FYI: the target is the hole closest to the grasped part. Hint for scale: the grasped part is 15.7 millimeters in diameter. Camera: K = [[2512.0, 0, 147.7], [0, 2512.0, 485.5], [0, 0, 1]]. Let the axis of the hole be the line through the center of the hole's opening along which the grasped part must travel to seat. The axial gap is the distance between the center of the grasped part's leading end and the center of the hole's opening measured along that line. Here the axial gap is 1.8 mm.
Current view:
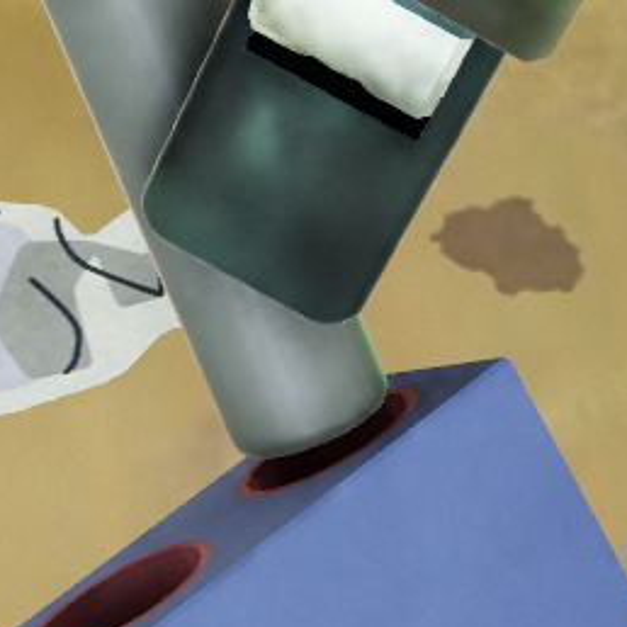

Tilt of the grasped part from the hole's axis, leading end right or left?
Left

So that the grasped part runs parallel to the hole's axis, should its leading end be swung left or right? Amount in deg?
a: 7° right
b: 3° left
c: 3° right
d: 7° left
a

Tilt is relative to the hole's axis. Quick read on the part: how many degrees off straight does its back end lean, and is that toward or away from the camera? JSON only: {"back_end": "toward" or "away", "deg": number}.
{"back_end": "toward", "deg": 2}

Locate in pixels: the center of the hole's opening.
(327, 441)

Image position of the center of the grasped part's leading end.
(315, 427)

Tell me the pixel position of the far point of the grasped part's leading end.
(305, 408)

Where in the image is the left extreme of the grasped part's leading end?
(238, 460)

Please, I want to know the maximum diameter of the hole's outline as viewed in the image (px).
186

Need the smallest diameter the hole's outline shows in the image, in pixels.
45

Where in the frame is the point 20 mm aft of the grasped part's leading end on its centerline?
(235, 235)

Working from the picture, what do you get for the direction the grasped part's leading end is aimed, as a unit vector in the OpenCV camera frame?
[0.39, 0.88, 0.26]

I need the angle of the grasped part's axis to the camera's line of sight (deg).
75

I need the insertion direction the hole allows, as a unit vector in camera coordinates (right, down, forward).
[0.49, 0.84, 0.22]

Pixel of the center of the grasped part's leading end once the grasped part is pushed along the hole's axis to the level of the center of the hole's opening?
(324, 443)

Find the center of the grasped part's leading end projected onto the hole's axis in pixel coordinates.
(318, 425)
